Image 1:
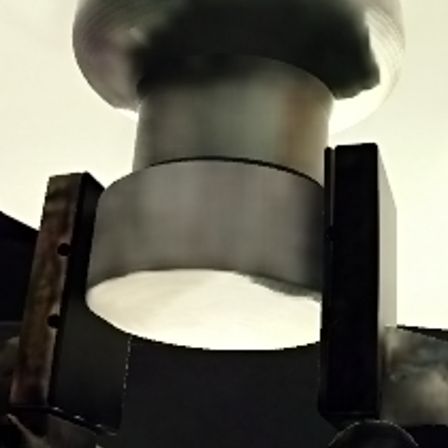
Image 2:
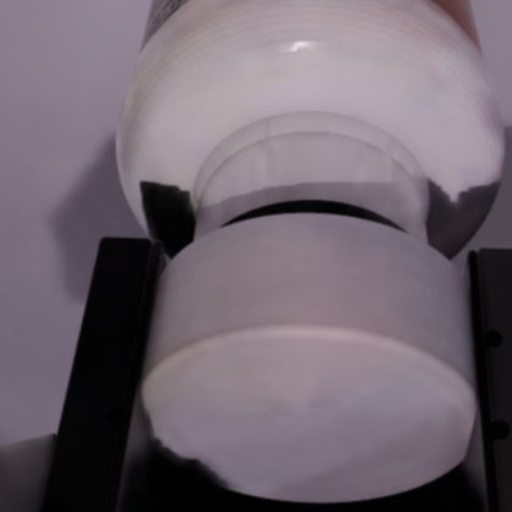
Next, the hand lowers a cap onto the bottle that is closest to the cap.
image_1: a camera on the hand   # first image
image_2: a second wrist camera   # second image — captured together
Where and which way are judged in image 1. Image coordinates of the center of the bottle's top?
(228, 194)
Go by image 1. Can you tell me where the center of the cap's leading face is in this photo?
(223, 221)
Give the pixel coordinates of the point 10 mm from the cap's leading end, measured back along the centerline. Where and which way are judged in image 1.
(219, 282)
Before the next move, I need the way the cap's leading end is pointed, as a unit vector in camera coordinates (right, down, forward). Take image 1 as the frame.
[0.08, -0.93, 0.37]
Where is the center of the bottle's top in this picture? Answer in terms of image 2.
(310, 291)
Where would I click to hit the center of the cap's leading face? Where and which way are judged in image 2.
(314, 318)
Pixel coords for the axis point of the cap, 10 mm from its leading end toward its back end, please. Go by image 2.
(310, 389)
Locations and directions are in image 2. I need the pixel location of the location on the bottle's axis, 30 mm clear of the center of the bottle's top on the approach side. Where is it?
(310, 502)
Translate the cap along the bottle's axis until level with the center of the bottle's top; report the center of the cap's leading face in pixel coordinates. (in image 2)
(313, 292)
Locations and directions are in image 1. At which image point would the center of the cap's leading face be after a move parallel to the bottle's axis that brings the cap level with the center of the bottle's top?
(225, 194)
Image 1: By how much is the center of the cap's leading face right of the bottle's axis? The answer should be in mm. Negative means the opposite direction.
-0.4
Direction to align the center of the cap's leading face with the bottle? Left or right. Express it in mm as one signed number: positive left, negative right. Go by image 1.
-0.4
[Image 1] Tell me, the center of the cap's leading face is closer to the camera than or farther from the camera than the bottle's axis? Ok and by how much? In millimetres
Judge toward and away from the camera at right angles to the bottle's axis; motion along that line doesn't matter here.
0.0 mm
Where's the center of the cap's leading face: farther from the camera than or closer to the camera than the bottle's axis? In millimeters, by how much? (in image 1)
0.0 mm
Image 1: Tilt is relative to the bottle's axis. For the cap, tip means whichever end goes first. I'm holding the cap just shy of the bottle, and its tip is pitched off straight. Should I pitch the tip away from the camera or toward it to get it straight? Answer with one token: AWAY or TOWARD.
TOWARD
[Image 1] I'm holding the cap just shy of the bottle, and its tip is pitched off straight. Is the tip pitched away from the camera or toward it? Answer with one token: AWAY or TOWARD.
AWAY
